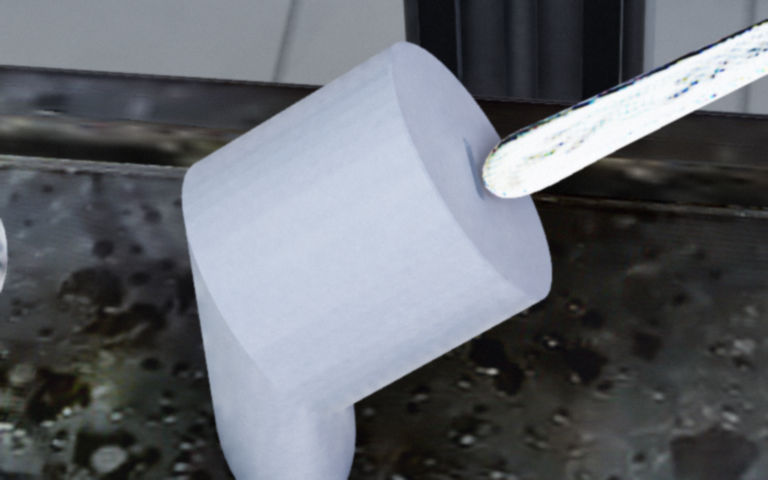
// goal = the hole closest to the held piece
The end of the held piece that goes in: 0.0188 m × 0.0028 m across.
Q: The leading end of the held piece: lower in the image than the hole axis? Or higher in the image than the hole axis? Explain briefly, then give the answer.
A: Leading end at [483, 181], hole at [473, 168]
Gap along the axis ≈ 1.2 mm
Pushed straight in, it lands at [479, 183]
Its miss has a component of 15.8 px down in the image
Scale that way ≈ 4.27 px/mm
Offset = 15.8 / 4.27 = 3.7 mm
Final answer: Lower

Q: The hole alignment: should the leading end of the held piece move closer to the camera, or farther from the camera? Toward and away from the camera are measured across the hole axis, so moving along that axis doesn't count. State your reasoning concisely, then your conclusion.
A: Leading end at [483, 181], hole at [473, 168]
Gap along the axis ≈ 1.2 mm
Pushed straight in, it lands at [479, 183]
Its miss has a component of 2.5 px closer to the camera
Scale that way ≈ 1.19 px/mm
Offset = 2.5 / 1.19 = 2.1 mm
Final answer: Farther

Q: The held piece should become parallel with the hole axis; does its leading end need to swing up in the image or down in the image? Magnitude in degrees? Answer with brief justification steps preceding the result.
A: Leading end at [483, 181]
50 mm back along its center line: [676, 91]
If it were straight, that would be at [666, 76]
The difference has a component of 17.5 px down in the image
At about 4.38 px/mm, that's 17.5 / 4.38 = 4.0 mm
Its tail end leans asin(4.0 / 50) = 5° that way, so its leading end points up in the image
Final answer: Down, 5°

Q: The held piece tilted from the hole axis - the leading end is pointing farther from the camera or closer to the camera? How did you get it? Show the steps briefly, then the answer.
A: Leading end at [483, 181]
50 mm back along its center line: [676, 91]
If it were straight, that would be at [666, 76]
The difference has a component of 1.9 px farther from the camera
At about 0.89 px/mm, that's 1.9 / 0.89 = 2.1 mm
Its tail end leans asin(2.1 / 50) = 2° that way, so its leading end points closer to the camera
Final answer: Closer
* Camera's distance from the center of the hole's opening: 62.9 cm
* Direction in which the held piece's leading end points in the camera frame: [-0.87, 0.41, 0.28]
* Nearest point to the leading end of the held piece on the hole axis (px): [477, 166]
